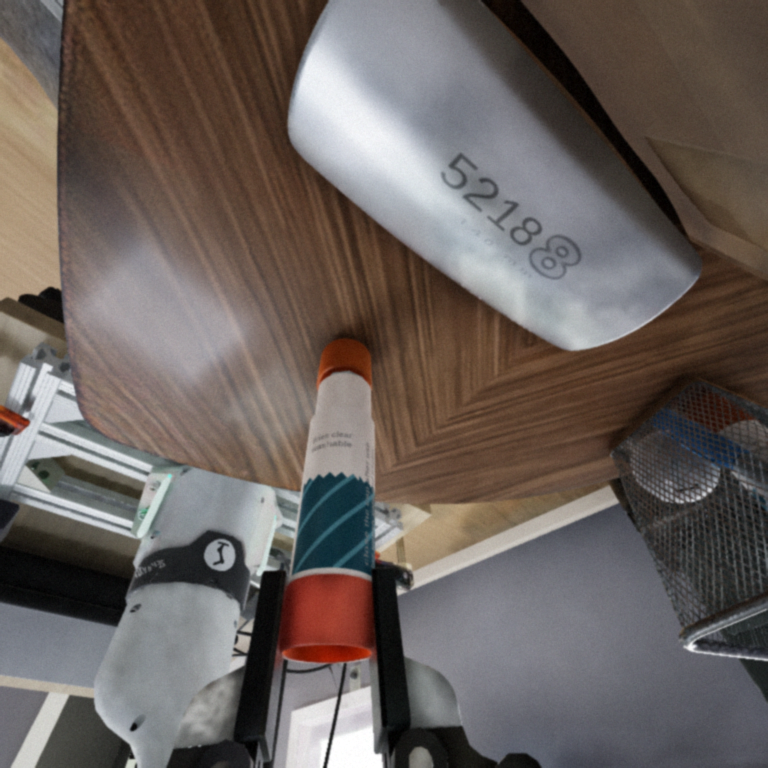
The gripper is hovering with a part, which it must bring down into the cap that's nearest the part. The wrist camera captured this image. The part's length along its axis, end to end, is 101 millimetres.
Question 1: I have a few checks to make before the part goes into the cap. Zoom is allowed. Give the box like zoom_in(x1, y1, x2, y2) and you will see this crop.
zoom_in(220, 320, 500, 600)
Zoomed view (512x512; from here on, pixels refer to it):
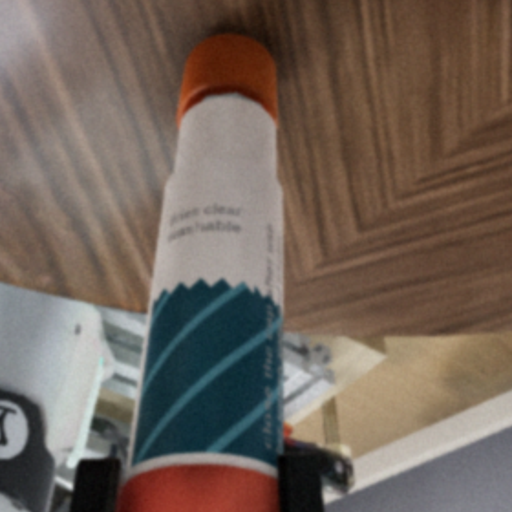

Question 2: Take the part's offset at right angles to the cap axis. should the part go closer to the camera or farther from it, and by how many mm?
farther from the camera, 6.9 mm

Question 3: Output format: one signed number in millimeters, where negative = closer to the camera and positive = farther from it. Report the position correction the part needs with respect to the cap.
6.9

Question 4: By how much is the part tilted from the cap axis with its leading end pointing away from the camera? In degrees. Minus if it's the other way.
-8

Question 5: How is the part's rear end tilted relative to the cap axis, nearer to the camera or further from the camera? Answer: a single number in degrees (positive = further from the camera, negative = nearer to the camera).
+8

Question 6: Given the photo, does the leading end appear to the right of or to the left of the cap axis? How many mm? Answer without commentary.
Right, 0.5 mm
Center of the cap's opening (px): (227, 121)
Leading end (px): (229, 119)
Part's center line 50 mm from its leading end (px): (216, 301)
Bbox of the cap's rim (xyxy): [181, 85, 272, 155]
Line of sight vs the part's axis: 46°
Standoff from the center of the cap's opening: 7.7 mm
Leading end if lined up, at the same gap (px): (225, 141)
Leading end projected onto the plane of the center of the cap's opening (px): (230, 100)
